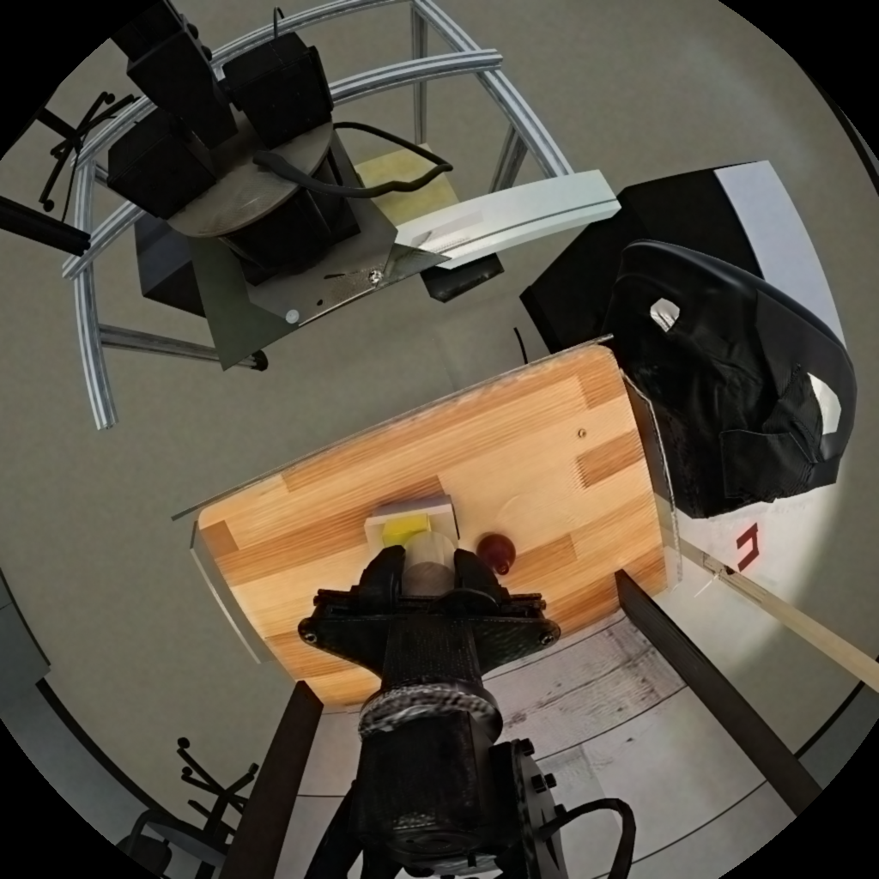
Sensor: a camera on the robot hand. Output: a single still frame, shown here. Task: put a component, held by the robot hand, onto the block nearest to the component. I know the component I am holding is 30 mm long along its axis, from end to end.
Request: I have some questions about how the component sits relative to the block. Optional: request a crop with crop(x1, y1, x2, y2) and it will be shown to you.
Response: crop(350, 480, 510, 640)
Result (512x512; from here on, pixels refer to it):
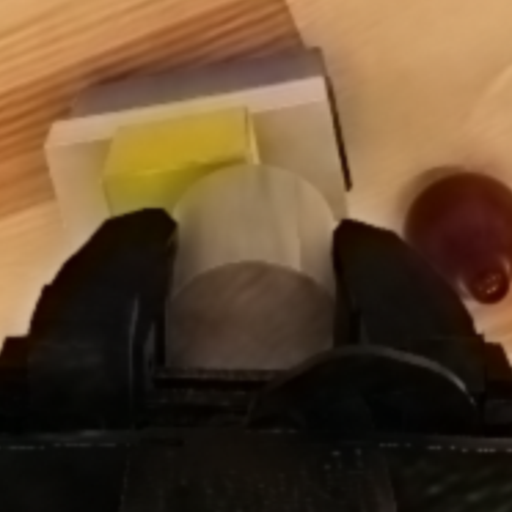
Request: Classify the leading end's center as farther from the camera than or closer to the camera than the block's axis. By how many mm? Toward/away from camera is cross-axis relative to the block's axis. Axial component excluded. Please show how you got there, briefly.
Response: Leading end at x=252, y=231, block at x=191, y=236
Gap along the axis ≈ 5.4 mm
Pushed straight on, it lands at x=252, y=220
Its miss has a component of 19.6 px closer to the camera
Scale that way ≈ 4.89 px/mm
Offset = 19.6 / 4.89 = 4.0 mm
Answer: 4.0 mm closer
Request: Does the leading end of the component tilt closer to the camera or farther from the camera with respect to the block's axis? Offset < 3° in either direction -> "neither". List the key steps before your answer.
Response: Leading end at x=252, y=231
30 mm back along its center line: x=252, y=335
If it were straight, that would be at x=253, y=309
The difference has a component of 27.3 px farther from the camera
At about 5.5 px/mm, that's 27.3 / 5.5 = 5.0 mm
Its rear end leans asin(5.0 / 30) = 10° that way, so its leading end points closer to the camera
Answer: Closer
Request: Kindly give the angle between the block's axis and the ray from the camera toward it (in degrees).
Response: 25
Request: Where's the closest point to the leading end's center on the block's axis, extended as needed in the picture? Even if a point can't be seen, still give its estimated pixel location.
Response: x=189, y=248
